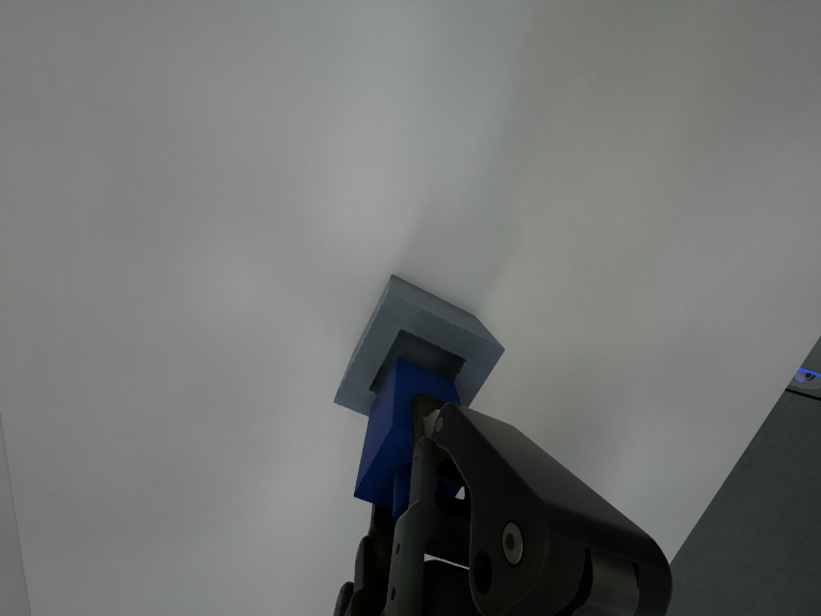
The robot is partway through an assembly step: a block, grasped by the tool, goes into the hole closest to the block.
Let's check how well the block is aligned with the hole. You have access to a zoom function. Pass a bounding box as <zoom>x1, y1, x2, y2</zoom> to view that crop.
<zoom>330, 280, 530, 480</zoom>
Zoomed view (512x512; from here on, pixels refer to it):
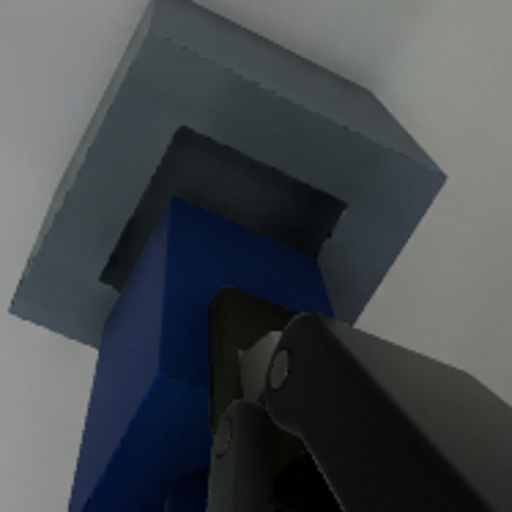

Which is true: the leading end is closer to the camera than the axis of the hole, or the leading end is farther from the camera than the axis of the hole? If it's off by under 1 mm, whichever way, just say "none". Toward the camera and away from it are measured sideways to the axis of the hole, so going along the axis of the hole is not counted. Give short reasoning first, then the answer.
Leading end at [209, 291], hole at [222, 243]
Gap along the axis ≈ 0.7 mm
Pushed straight in, it lands at [209, 290]
Its miss has a component of 46.0 px farther from the camera
Scale that way ≈ 3.23 px/mm
Offset = 46.0 / 3.23 = 14.2 mm
Answer: Farther

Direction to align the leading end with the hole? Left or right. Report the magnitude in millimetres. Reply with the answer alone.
Right, 4.7 mm

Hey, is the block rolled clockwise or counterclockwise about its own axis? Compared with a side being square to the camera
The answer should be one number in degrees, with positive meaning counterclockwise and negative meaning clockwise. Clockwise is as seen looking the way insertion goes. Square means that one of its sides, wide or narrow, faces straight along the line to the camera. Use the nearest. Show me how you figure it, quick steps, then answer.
Across its leading end, its midline runs from [136, 261] to [280, 321]
Square to the camera, that would run from [129, 295] to [289, 288]
So it's rolled about 28° clockwise
Answer: -28

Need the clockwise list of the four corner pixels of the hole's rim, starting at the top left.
[179, 124], [349, 204], [260, 350], [96, 281]

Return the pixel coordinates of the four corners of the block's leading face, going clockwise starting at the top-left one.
[171, 193], [317, 258], [244, 382], [103, 324]

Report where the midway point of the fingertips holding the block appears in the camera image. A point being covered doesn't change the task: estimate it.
[211, 396]

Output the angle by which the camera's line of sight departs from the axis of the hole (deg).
29 degrees

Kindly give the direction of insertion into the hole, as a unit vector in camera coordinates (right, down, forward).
[-0.04, -0.26, 0.96]

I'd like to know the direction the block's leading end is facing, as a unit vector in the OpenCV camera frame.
[-0.02, -0.27, 0.96]

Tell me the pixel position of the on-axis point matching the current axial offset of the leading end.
[222, 244]
